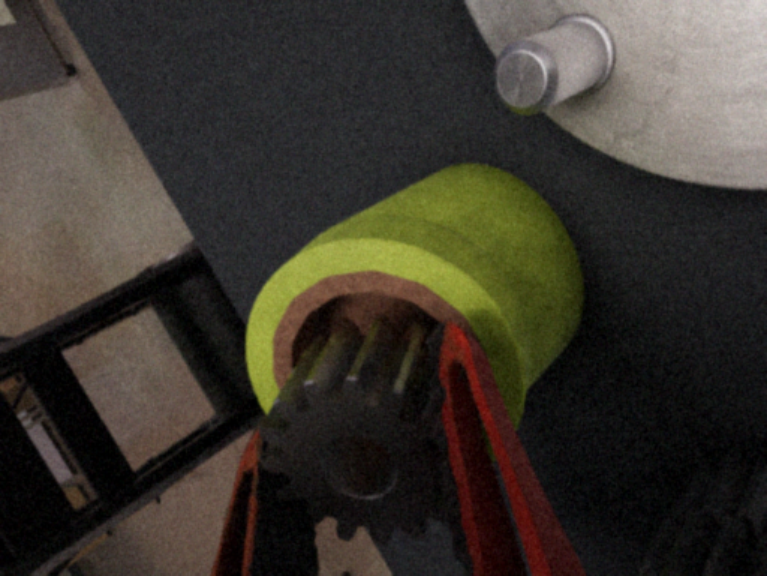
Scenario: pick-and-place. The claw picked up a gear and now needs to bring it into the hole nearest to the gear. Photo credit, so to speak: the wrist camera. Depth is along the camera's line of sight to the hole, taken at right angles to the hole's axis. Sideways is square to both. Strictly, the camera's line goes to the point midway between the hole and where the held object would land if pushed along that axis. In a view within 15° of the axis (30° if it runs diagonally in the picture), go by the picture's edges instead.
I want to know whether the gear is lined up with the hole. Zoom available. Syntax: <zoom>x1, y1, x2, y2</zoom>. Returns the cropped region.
<zoom>230, 180, 620, 570</zoom>
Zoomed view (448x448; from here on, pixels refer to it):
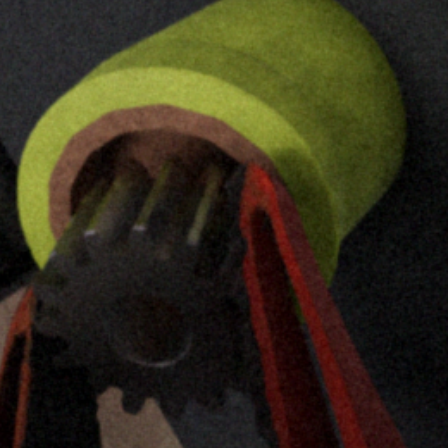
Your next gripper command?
Swing the gear's rear end 4° left, pivoting on its leading end. Shift the gear 3.4 mm left and 1.8 mm toward the camera. Then push it straight in.
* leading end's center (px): (177, 245)
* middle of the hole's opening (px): (168, 227)
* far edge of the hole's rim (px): (130, 301)
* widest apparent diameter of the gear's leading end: 209 px
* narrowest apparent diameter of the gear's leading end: 168 px
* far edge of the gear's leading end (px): (140, 315)
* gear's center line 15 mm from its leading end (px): (160, 293)
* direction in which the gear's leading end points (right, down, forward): [0.21, -0.43, 0.88]
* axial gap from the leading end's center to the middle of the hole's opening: 1.6 mm
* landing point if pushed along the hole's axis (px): (179, 241)
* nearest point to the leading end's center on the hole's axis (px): (166, 231)
